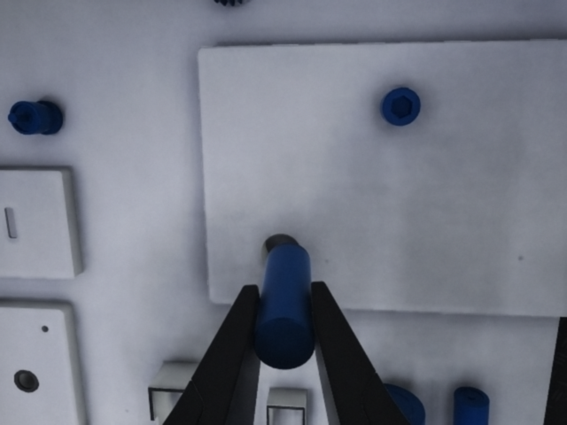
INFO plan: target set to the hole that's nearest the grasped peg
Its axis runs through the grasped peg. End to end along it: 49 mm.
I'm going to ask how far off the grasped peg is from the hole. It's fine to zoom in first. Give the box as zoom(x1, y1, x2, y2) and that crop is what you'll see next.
zoom(200, 140, 380, 320)
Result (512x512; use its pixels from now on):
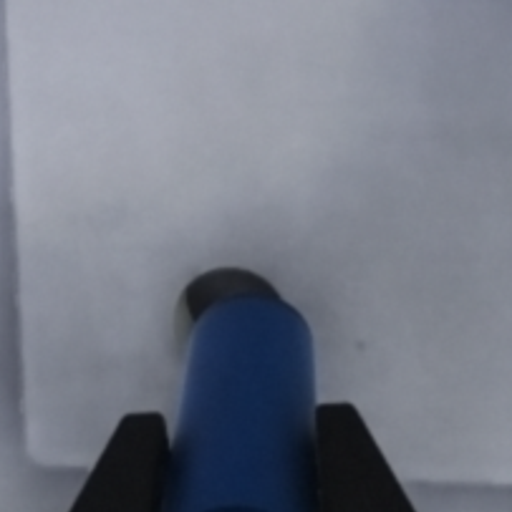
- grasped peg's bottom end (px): (251, 347)
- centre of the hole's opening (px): (230, 323)
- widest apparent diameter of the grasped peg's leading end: 124 px
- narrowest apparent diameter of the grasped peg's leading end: 112 px
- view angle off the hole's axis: 19°
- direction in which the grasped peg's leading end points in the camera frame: [0.04, -0.33, 0.94]
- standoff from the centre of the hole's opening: 20.8 mm
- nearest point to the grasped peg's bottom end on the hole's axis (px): (213, 374)
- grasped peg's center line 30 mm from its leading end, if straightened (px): (226, 445)
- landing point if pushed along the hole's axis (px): (263, 299)

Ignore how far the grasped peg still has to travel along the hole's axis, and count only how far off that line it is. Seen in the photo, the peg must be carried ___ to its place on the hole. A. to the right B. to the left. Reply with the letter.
B

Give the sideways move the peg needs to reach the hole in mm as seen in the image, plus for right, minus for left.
-3.7 mm

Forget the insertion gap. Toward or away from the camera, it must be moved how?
Away from the camera

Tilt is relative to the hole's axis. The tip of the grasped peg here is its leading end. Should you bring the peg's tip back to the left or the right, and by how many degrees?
The right, 5°

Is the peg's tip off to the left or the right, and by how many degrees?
The left, 5°

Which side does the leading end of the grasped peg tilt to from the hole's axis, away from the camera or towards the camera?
towards
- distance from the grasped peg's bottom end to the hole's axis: 6.2 mm
